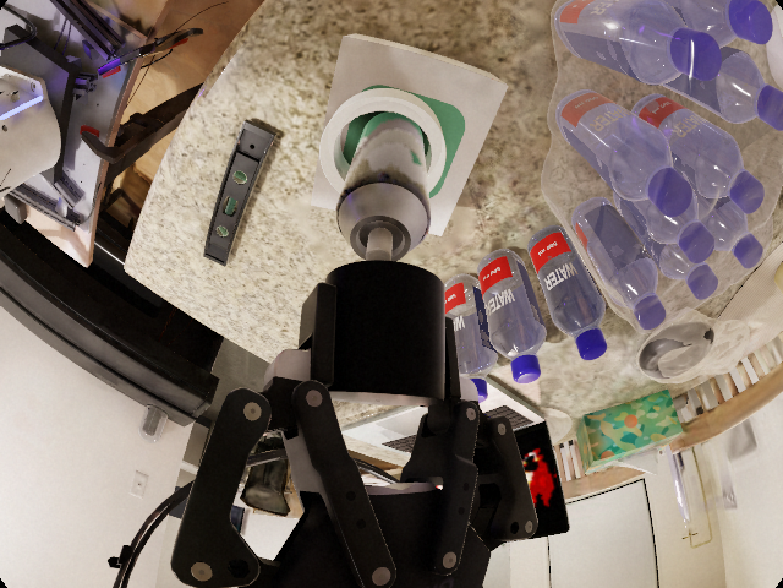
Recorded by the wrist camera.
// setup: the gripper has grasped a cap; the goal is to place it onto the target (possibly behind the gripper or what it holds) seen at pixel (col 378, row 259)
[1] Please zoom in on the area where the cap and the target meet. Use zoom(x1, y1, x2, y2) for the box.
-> zoom(300, 200, 530, 430)
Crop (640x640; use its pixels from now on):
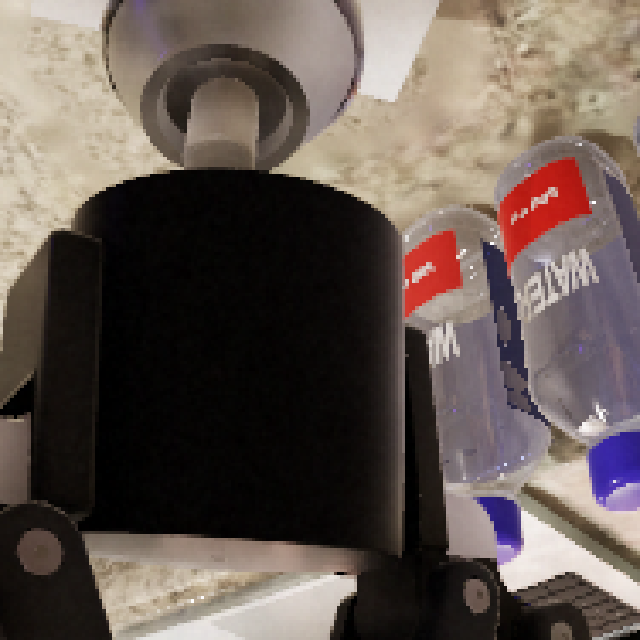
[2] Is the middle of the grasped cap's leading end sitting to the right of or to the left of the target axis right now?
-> right
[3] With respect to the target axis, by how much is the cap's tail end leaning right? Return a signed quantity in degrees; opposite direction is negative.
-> +1.5
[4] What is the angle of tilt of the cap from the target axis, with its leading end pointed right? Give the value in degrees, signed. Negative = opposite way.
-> -1.5
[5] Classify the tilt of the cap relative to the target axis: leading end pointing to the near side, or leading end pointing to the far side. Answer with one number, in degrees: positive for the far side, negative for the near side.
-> -20.2
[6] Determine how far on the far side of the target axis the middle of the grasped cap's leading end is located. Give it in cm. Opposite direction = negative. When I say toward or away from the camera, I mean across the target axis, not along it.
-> +0.26
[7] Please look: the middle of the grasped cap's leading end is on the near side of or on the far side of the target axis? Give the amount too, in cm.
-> far side, 0.26 cm
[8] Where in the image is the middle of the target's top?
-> (217, 166)
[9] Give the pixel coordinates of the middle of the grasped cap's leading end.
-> (236, 248)
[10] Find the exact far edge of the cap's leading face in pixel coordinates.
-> (227, 306)
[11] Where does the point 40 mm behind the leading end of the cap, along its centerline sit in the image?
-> (220, 508)
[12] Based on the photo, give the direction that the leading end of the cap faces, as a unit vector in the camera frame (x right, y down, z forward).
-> [0.05, -0.92, 0.40]
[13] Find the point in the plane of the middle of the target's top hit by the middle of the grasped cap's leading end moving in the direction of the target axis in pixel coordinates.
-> (241, 180)
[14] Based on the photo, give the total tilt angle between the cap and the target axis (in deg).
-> 20.3°
